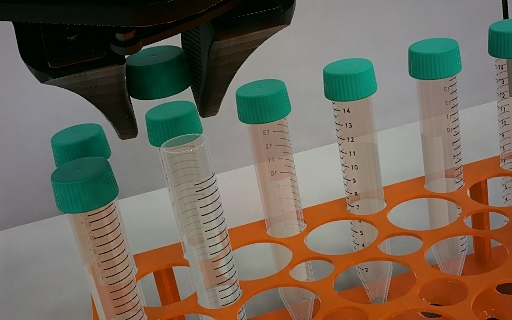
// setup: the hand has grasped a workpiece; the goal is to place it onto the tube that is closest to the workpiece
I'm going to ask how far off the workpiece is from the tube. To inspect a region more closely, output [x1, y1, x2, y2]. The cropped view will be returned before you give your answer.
[110, 30, 260, 180]
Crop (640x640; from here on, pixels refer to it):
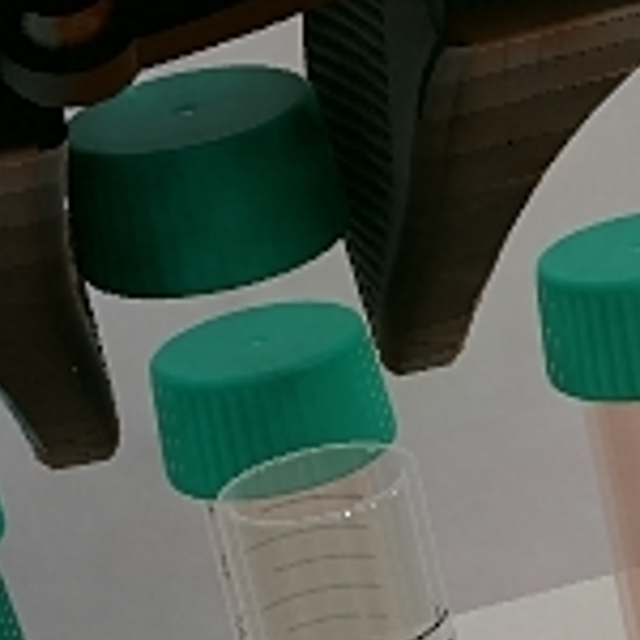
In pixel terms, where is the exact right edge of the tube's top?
(417, 459)
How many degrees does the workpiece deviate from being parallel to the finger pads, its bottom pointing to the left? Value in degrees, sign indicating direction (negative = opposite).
0
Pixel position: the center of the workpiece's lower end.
(216, 244)
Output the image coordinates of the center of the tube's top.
(316, 483)
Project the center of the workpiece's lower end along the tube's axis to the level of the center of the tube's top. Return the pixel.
(274, 492)
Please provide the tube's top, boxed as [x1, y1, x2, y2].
[215, 441, 415, 527]
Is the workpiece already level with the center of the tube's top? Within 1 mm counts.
no
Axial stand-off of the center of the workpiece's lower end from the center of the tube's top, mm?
21.1 mm
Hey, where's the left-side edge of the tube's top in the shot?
(214, 506)
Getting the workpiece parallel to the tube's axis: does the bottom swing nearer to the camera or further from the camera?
nearer
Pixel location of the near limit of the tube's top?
(325, 520)
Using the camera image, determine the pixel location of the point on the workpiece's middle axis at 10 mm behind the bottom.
(188, 123)
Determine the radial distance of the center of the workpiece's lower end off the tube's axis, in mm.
3.4 mm
